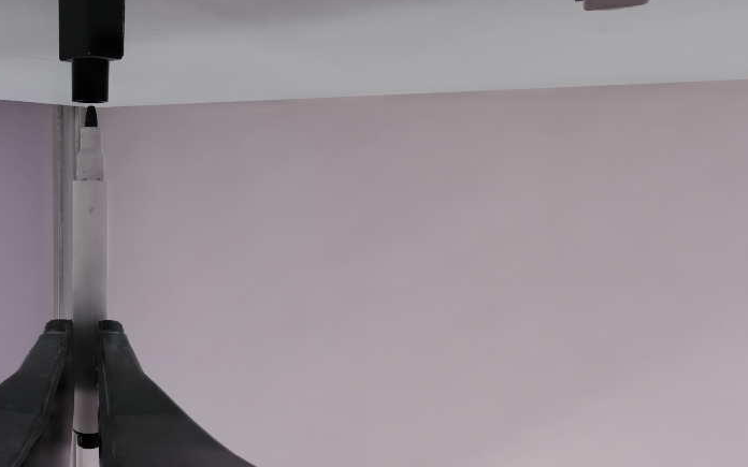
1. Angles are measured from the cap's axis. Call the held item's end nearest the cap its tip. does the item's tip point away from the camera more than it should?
yes
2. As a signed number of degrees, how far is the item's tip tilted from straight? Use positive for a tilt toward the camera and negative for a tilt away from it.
-5°
